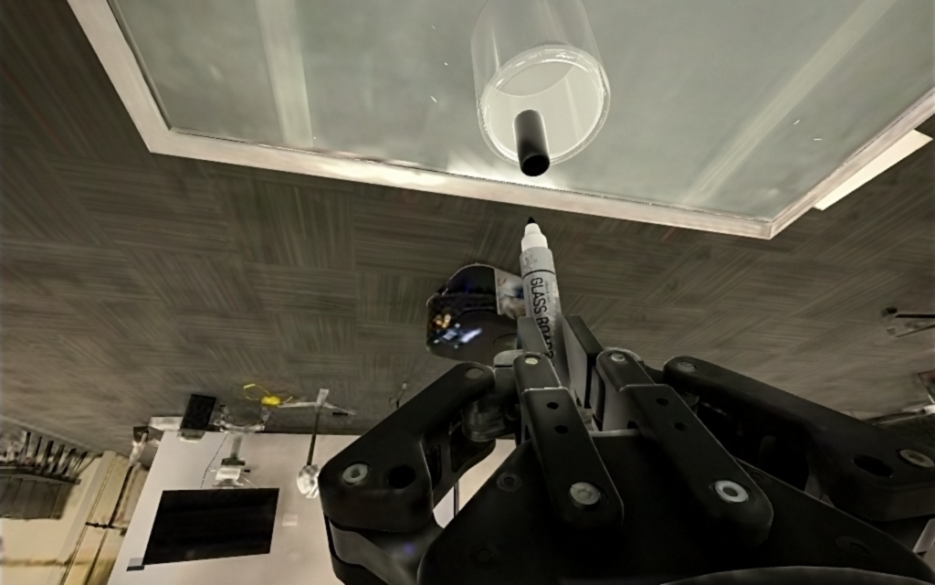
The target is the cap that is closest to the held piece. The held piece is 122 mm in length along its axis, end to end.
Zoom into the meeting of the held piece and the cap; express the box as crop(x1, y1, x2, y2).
crop(470, 150, 610, 290)
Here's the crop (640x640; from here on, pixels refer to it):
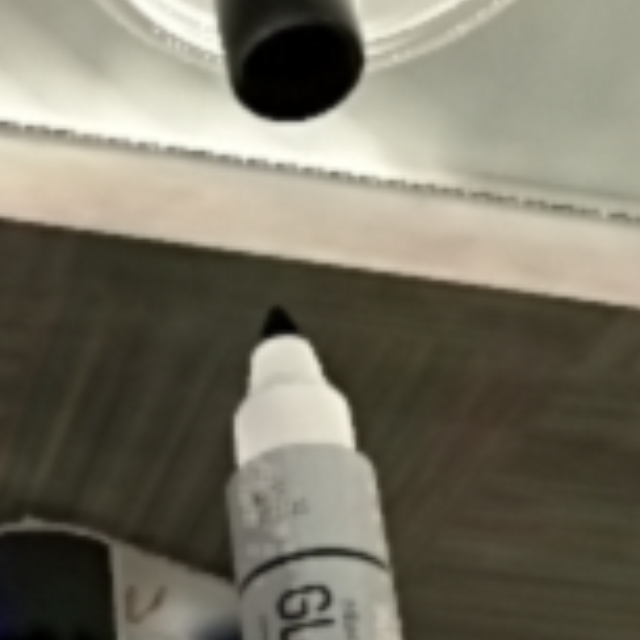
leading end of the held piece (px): (276, 309)
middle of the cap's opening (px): (297, 71)
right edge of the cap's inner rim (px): (354, 59)
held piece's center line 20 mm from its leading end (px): (296, 453)
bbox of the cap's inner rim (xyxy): [240, 24, 354, 116]
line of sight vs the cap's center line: 41°
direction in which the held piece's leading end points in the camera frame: [-0.03, -0.87, 0.49]
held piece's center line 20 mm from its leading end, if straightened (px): (296, 447)
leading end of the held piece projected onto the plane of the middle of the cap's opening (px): (248, 126)
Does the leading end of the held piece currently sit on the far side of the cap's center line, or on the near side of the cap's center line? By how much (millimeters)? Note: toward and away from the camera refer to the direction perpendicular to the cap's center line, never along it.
6.7 mm to the far side
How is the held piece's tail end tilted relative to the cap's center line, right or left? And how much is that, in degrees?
1° left
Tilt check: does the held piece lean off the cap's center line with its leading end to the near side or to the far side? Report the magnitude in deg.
3° to the near side
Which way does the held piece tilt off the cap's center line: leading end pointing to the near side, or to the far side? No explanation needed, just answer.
near side
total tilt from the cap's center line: 3°
